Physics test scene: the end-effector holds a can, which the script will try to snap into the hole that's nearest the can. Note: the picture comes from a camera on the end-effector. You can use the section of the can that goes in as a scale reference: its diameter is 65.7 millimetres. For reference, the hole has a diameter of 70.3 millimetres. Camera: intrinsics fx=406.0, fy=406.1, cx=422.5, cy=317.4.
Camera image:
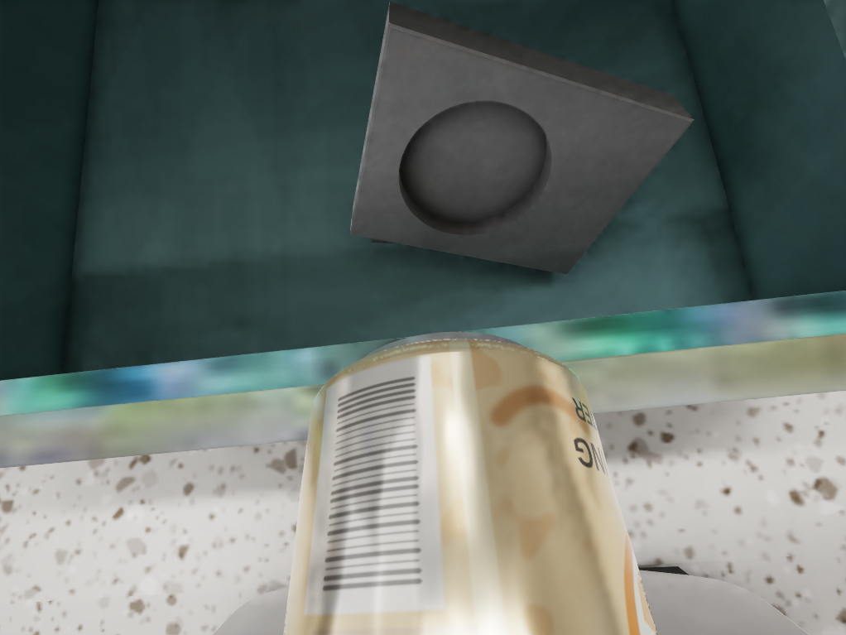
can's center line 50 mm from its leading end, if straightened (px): [462, 618]
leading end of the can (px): [444, 381]
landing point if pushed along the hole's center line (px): [426, 142]
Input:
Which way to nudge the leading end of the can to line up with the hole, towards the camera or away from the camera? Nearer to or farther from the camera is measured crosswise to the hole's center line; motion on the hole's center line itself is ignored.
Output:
away
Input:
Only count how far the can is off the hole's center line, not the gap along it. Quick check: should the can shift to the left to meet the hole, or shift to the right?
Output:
It should shift to the right.
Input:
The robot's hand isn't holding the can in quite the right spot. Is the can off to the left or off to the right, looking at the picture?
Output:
It's off to the left.
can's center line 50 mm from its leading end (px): [463, 617]
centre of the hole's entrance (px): [474, 177]
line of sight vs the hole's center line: 36°
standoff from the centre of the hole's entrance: 114.4 mm
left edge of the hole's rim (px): [400, 190]
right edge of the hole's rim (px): [551, 164]
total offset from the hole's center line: 28.6 mm
